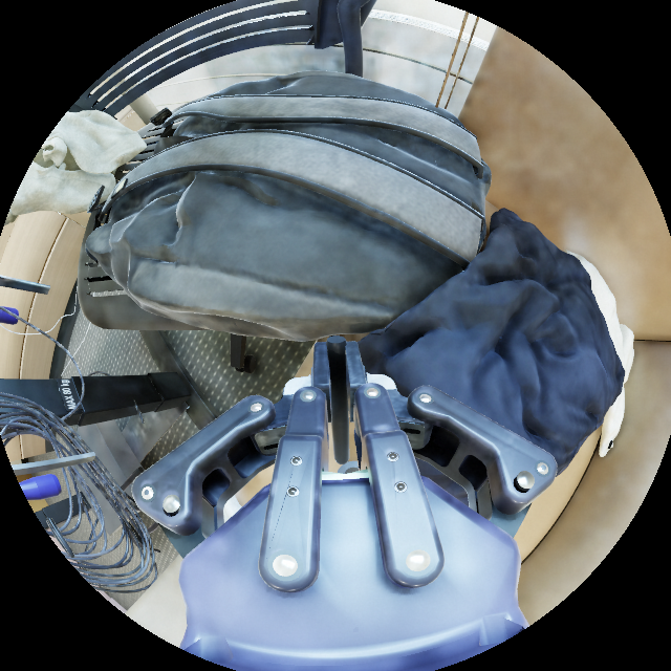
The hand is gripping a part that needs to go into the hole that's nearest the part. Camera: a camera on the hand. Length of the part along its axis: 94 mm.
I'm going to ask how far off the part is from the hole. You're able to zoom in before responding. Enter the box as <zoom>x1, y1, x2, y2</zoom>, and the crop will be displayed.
<zoom>260, 390, 370, 500</zoom>
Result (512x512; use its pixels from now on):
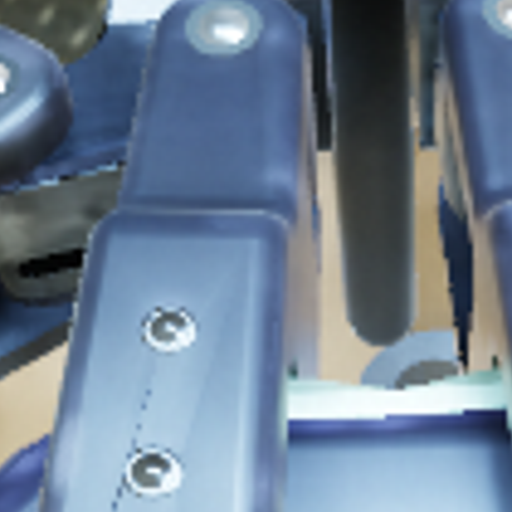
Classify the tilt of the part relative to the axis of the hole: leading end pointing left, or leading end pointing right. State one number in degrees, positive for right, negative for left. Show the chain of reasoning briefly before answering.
Leading end at (381, 325)
50 mm back along its center line: (370, 85)
If it were straight, that would be at (314, 84)
The difference has a component of 53.3 px right
At about 7.94 px/mm, that's 53.3 / 7.94 = 6.7 mm
Its tail end leans asin(6.7 / 50) = 8° that way, so its leading end points left
Answer: -8
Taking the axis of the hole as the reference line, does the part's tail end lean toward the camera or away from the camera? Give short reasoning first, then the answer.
If it were straight, the part would be seen about 40° from end-on
It's seen about 37° from end-on
Its tail end leans 40 - 37 = 3° toward the camera, so its leading end points away from the camera
Answer: toward
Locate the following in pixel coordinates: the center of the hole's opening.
(430, 386)
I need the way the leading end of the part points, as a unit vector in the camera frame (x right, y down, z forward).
[0.05, 0.92, 0.39]
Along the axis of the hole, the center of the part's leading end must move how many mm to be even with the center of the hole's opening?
18.3 mm
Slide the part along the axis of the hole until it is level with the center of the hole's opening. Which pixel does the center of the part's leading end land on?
(400, 390)
